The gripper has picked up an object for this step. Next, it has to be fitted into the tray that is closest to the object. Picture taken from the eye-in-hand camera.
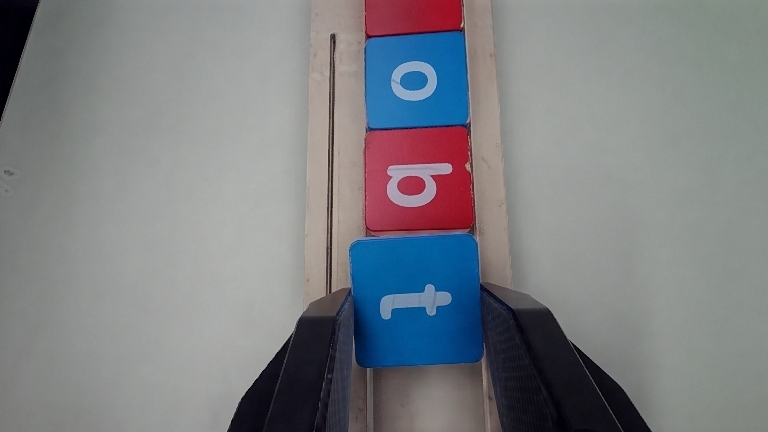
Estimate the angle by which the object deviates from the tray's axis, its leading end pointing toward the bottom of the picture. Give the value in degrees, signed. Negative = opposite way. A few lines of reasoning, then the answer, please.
Leading end at [414, 293]
10 mm back along its center line: [416, 302]
If it were straight, that would be at [413, 293]
The difference has a component of 8.8 px toward the bottom of the picture
At about 4.16 px/mm, that's 8.8 / 4.16 = 2.1 mm
Its tail end leans asin(2.1 / 10) = 12° that way, so its leading end points toward the top of the picture
So: -12
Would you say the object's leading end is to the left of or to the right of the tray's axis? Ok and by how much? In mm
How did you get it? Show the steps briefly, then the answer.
Leading end at [414, 293], tray at [424, 344]
Gap along the axis ≈ 10.8 mm
Pushed straight in, it lands at [415, 293]
Its miss has a component of 7.9 px left
Scale that way ≈ 3.43 px/mm
Offset = 7.9 / 3.43 = 2.3 mm
So: left, 2.3 mm
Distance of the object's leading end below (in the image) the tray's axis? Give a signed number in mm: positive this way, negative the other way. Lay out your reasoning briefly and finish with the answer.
Leading end at [414, 293], tray at [424, 344]
Gap along the axis ≈ 10.8 mm
Pushed straight in, it lands at [415, 293]
Its miss has a component of 50.7 px toward the top of the picture
Scale that way ≈ 3.52 px/mm
Offset = 50.7 / 3.52 = 14.4 mm
So: -14.4
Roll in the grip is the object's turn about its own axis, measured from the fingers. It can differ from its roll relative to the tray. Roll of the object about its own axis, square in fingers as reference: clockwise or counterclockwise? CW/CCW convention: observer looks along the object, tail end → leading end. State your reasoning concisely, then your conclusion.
Across its leading end, its midline runs from [355, 296] to [474, 290]
Square in the fingers, that would run from [355, 295] to [474, 292]
So it's rolled about 2° counterclockwise
So: counterclockwise
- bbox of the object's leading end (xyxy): [351, 230, 477, 355]
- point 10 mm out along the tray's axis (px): [424, 349]
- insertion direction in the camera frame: [0.10, 0.19, 0.98]
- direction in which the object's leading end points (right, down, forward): [0.03, -0.02, 1.00]
